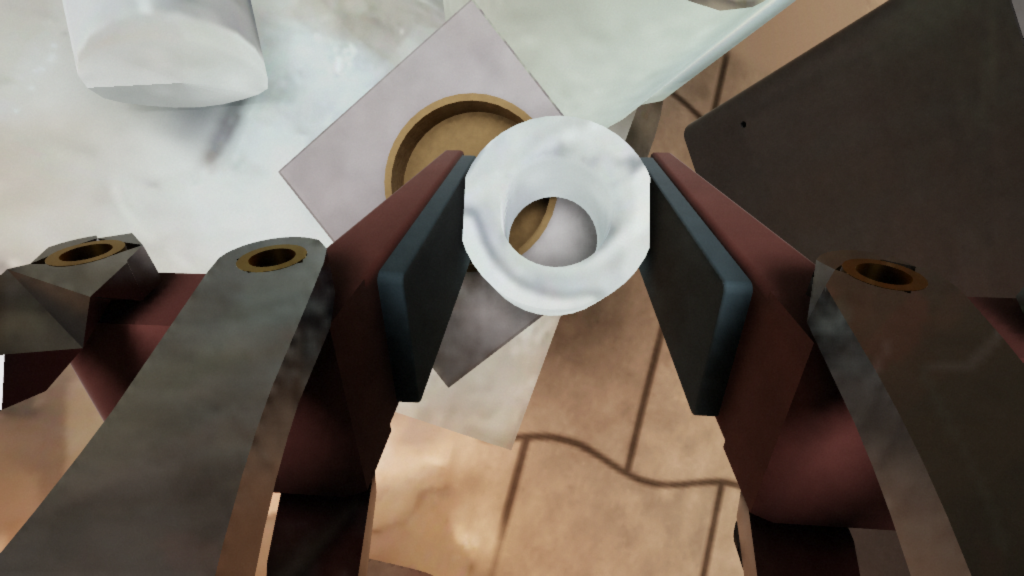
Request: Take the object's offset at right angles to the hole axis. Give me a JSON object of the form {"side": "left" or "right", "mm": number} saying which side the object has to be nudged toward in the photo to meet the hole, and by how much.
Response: {"side": "left", "mm": 21.6}

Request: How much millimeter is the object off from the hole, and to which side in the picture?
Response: 21.6 mm to the right

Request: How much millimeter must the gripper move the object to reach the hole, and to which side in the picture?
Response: 21.6 mm to the left

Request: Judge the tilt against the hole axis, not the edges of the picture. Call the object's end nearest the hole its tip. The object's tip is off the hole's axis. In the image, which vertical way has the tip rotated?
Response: Down

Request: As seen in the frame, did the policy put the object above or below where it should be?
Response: Below
